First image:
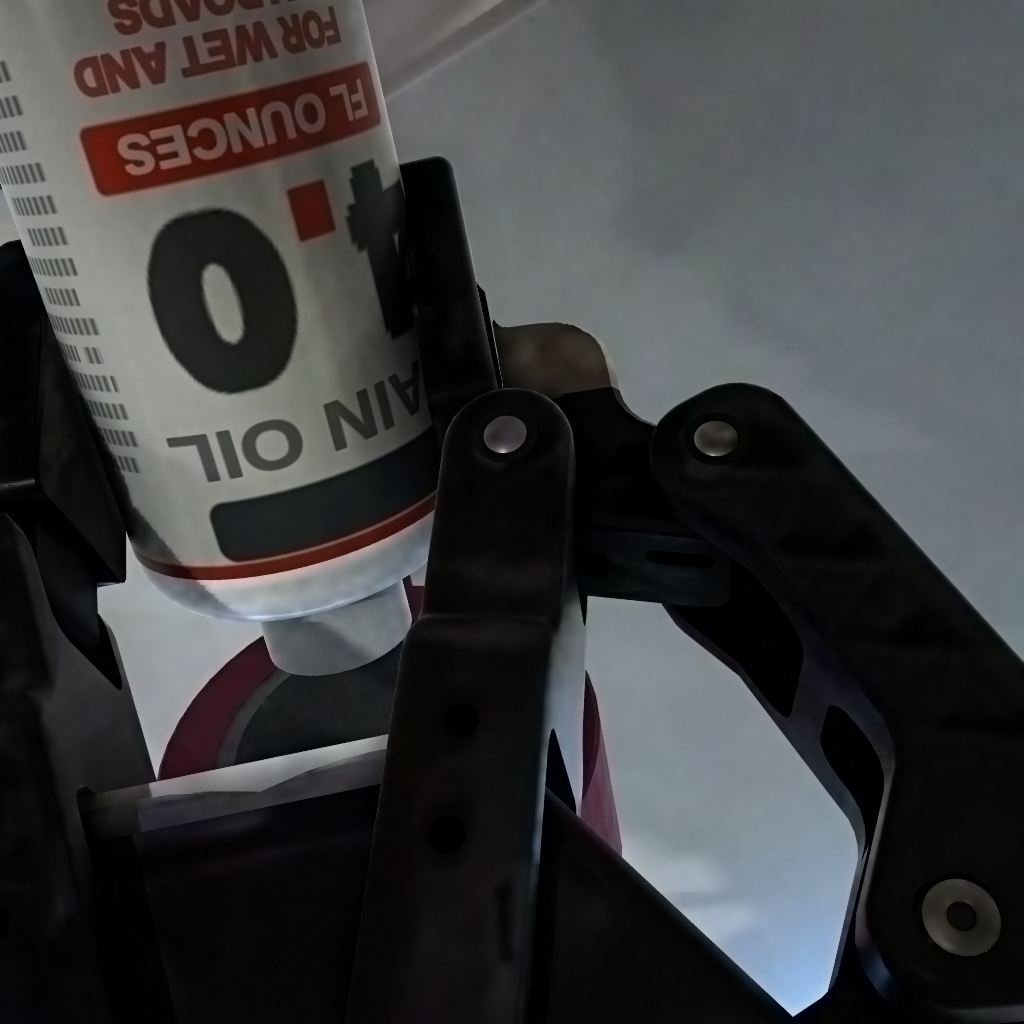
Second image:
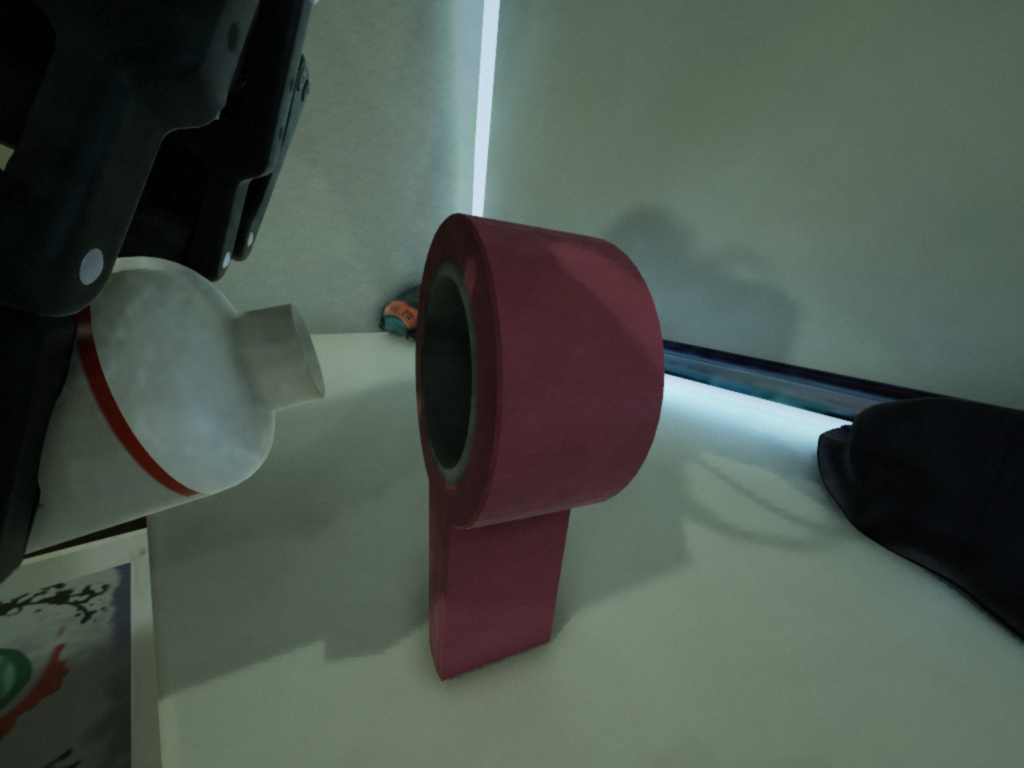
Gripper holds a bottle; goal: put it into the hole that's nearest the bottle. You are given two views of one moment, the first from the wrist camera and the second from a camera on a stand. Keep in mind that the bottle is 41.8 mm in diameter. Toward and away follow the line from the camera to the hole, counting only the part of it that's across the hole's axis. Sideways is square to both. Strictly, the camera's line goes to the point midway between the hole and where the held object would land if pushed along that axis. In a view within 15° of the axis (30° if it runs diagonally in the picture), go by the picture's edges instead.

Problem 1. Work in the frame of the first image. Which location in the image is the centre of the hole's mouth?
(374, 740)

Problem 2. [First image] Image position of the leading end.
(341, 636)

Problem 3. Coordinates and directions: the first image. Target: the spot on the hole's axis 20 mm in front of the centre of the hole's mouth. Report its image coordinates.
(340, 647)

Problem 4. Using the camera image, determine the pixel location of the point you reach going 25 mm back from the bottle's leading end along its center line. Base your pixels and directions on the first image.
(291, 462)

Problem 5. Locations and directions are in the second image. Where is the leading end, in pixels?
(309, 351)

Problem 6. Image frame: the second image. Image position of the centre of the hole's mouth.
(441, 373)

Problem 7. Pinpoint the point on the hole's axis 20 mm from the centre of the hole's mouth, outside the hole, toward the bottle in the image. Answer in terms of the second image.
(344, 374)

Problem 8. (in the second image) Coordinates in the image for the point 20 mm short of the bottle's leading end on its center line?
(188, 379)

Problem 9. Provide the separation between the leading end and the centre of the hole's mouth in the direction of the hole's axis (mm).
26 mm

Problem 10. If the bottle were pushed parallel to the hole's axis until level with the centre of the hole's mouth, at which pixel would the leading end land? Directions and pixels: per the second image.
(440, 353)

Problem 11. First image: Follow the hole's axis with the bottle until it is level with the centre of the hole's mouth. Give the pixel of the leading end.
(386, 761)

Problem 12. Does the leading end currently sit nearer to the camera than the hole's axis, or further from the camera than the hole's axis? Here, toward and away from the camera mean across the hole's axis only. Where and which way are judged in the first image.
nearer

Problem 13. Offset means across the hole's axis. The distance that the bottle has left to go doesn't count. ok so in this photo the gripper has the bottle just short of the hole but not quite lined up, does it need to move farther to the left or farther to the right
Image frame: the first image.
farther to the left

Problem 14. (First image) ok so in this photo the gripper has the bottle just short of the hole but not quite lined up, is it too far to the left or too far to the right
too far to the right

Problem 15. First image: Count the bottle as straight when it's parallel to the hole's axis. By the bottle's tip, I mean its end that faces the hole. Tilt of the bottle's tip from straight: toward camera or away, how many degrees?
Toward, 15.0°

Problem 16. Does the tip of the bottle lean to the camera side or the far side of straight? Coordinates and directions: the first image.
It leans to the camera side, by 15.0°.

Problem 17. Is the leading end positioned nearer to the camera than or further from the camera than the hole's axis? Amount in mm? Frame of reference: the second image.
further, 1 mm

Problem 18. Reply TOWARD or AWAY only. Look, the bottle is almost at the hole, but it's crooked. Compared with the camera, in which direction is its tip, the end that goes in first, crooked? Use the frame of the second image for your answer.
TOWARD

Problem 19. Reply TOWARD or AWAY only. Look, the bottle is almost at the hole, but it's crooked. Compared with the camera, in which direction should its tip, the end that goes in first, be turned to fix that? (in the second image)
AWAY

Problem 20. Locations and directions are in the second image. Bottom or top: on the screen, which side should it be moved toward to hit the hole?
bottom
